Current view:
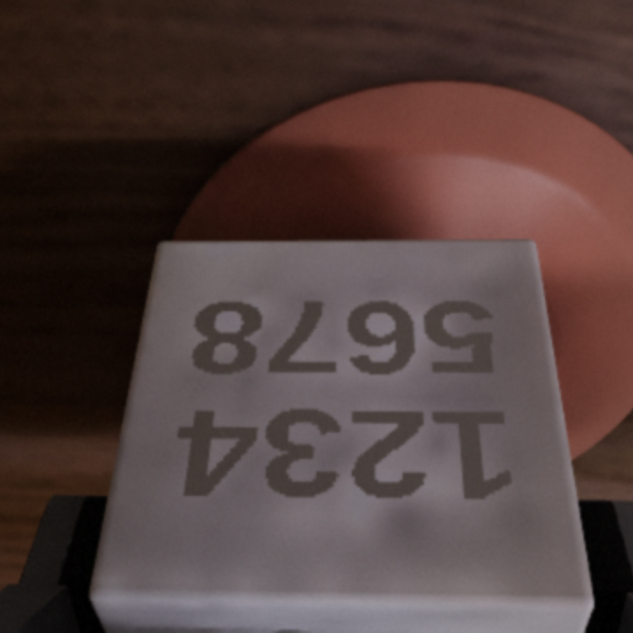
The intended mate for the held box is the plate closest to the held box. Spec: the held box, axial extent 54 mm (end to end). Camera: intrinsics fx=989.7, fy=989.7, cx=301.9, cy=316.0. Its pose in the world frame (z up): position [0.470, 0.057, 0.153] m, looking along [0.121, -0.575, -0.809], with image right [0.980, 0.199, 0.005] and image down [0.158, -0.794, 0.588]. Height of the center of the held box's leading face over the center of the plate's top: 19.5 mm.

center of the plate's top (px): [423, 359]

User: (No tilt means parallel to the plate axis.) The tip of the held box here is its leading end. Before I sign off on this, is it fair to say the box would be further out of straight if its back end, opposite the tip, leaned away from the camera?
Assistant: Yes

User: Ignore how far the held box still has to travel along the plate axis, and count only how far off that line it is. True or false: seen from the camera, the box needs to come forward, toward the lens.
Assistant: False

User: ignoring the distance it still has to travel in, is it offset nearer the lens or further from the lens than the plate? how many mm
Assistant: nearer the lens, 18 mm

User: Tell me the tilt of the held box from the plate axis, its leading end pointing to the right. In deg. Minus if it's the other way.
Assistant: 4

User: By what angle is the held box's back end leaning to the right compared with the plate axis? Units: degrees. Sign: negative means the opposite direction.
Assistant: -4
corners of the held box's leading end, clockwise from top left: [156, 238], [536, 235], [498, 450], [203, 448]

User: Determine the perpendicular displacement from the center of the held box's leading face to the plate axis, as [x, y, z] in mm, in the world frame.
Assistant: [18.2, -12.7, 0.0]
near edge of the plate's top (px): [411, 227]

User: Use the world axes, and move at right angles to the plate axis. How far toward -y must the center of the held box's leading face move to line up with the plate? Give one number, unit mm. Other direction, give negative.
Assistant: 13
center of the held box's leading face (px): [347, 356]
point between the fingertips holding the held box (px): [345, 521]

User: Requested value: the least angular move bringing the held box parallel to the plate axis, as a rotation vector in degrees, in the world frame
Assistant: [-13, 0, 0]
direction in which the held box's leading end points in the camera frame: [0.04, -0.75, 0.66]
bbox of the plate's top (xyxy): [270, 227, 580, 469]

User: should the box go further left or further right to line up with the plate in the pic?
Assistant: further right

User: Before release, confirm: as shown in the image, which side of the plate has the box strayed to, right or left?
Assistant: Left
